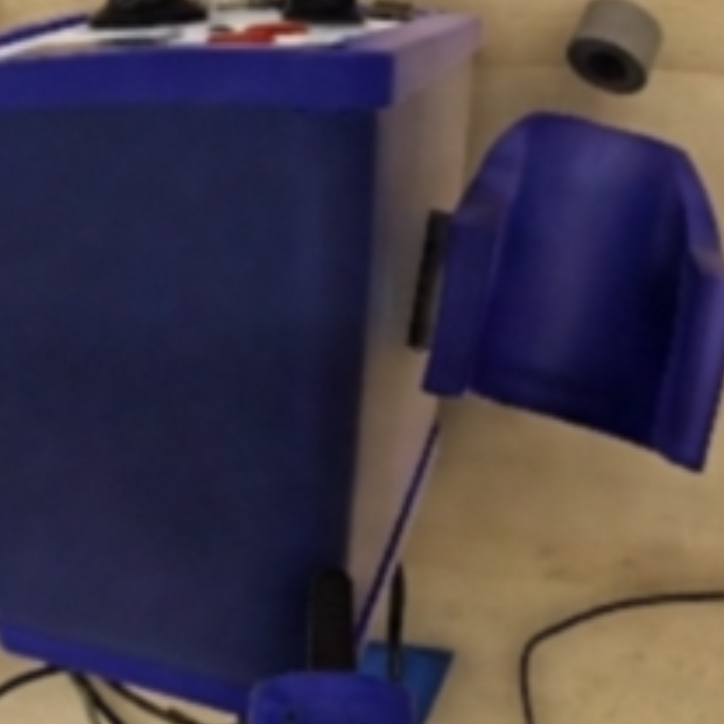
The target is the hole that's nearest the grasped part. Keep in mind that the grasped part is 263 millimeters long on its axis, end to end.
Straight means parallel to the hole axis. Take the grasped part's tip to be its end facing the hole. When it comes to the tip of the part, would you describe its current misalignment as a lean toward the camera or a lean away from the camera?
Away
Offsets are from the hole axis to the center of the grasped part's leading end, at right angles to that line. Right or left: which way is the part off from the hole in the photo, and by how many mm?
Left, 7.6 mm
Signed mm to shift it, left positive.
-7.6 mm
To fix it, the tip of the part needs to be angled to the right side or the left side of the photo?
It needs to be angled to the right side.
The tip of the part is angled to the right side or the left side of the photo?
It is angled to the left side.
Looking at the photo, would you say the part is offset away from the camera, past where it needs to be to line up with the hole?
Yes
